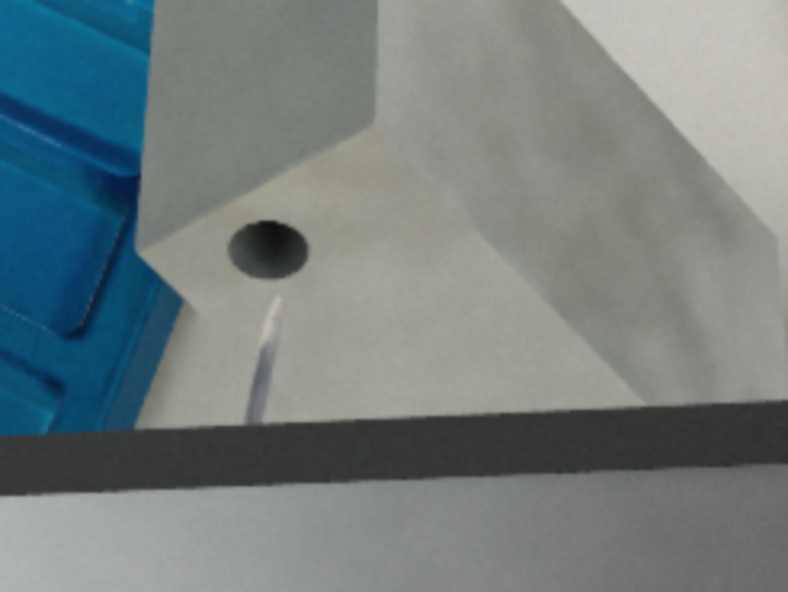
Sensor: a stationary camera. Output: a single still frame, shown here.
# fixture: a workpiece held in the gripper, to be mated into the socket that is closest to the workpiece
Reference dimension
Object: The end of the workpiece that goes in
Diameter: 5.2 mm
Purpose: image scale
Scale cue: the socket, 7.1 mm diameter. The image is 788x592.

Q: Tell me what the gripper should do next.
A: Swing the workpiece's rear end 6.5° to the right, pivoting on its leading end. Shift the workpiece 1 mm to the left and 4 mm away from the viewer. Then push it straight in.
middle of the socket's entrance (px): [268, 250]
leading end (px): [278, 298]
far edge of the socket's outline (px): [267, 280]
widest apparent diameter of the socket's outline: 80 px
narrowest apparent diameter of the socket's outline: 58 px
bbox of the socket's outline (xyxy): [228, 221, 308, 279]
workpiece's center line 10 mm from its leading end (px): [262, 378]
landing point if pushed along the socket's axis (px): [282, 216]
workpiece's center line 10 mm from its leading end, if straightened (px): [275, 380]
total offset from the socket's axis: 4 mm
